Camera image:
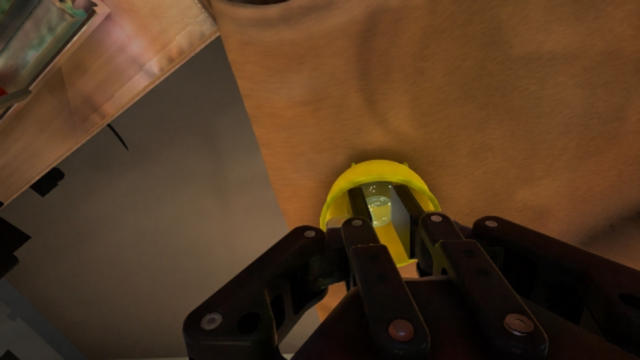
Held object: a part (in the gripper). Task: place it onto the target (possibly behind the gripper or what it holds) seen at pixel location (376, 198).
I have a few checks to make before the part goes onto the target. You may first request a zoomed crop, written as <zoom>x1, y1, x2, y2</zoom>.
<zoom>330, 170, 430, 270</zoom>
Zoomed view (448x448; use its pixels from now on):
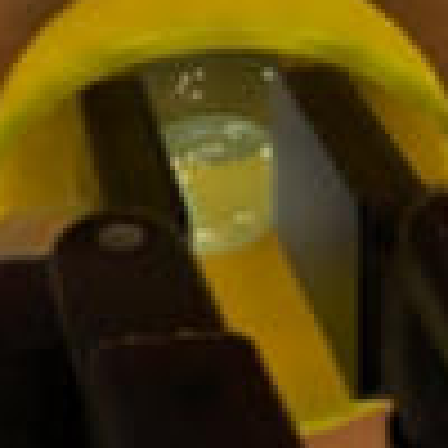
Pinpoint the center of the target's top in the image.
[209, 125]
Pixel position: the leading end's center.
[201, 172]
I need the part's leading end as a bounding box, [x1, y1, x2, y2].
[118, 108, 284, 231]
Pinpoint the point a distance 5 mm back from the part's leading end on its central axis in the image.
[209, 200]
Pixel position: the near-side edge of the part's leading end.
[195, 108]
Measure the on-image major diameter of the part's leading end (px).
168 px
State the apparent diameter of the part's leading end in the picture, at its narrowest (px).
121 px
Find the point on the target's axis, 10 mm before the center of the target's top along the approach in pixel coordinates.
[214, 175]
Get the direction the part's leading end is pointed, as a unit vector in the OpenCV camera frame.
[-0.05, -0.59, 0.80]
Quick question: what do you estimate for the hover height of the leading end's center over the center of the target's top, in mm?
6 mm
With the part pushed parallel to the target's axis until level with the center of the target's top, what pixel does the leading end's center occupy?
[198, 144]
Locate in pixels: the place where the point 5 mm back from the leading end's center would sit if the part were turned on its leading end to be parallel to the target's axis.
[203, 197]
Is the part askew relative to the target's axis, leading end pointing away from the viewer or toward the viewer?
toward
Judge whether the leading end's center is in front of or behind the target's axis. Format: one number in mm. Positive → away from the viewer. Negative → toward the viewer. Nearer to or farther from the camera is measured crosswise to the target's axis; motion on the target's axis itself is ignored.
3
